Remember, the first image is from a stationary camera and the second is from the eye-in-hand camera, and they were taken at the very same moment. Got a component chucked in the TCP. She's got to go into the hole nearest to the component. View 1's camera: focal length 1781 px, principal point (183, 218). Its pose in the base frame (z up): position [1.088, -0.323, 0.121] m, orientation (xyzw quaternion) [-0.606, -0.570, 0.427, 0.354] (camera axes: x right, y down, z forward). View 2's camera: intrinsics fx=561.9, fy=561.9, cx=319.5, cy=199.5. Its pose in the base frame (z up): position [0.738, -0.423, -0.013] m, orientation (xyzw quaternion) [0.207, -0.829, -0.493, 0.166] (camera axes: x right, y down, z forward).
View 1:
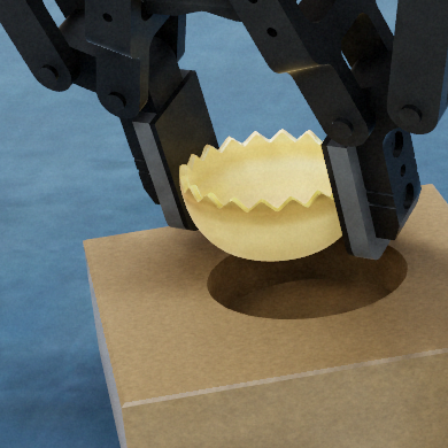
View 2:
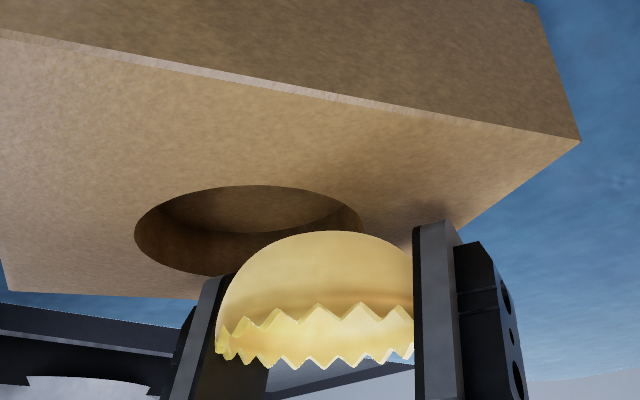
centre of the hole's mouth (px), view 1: (306, 274)
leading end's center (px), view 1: (278, 241)
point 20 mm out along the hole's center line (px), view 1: (299, 199)
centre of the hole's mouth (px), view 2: (251, 239)
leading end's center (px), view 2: (325, 251)
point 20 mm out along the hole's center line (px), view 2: (253, 330)
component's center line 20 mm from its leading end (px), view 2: (330, 342)
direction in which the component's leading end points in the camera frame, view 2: [-0.04, -0.89, 0.45]
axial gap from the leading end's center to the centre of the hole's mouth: 2.9 mm
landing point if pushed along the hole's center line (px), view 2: (324, 239)
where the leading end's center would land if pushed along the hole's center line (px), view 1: (279, 251)
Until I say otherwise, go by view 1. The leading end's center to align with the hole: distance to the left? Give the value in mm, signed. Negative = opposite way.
-6.2
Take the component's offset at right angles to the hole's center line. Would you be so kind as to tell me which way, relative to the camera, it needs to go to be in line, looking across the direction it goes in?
Toward the camera
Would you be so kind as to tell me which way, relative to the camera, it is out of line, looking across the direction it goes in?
Away from the camera
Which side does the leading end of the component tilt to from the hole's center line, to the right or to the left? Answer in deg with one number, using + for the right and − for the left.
-1
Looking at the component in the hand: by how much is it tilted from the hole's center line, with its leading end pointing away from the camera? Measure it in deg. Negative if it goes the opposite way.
1
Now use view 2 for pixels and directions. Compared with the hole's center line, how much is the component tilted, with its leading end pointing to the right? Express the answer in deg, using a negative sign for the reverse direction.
2
